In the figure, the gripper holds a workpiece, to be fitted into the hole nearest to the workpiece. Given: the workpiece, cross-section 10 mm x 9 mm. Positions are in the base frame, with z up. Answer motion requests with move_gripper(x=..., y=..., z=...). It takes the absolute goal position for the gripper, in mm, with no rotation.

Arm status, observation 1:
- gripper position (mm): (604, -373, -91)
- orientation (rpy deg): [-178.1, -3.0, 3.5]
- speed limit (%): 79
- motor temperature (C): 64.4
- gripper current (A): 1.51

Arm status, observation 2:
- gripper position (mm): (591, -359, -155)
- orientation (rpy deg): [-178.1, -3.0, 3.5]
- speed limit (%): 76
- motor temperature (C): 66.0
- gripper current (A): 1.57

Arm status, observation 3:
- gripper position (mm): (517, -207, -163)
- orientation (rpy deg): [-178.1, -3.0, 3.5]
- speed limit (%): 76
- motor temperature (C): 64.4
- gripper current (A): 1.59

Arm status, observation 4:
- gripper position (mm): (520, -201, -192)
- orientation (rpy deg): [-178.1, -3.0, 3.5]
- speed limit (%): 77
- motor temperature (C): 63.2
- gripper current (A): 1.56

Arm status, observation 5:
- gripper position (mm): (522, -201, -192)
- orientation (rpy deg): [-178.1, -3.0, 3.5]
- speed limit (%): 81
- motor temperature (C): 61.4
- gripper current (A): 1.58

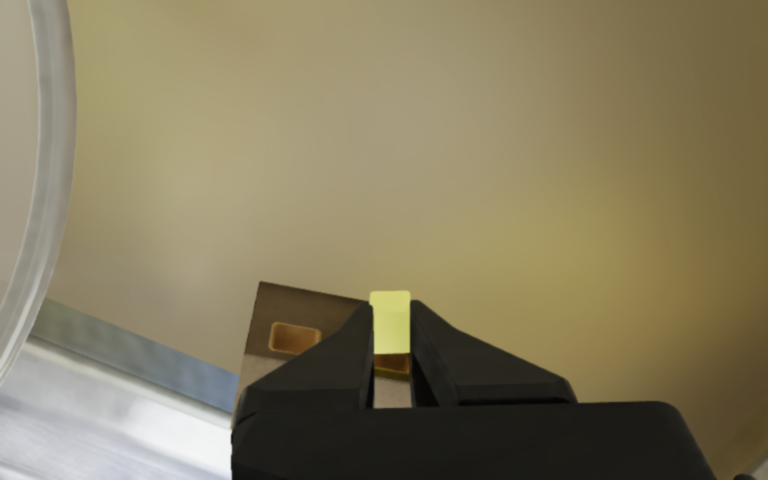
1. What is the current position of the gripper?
(522, -201, -192)
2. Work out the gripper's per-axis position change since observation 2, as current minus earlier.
(-69, 158, -37)
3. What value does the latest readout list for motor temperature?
61.4 C
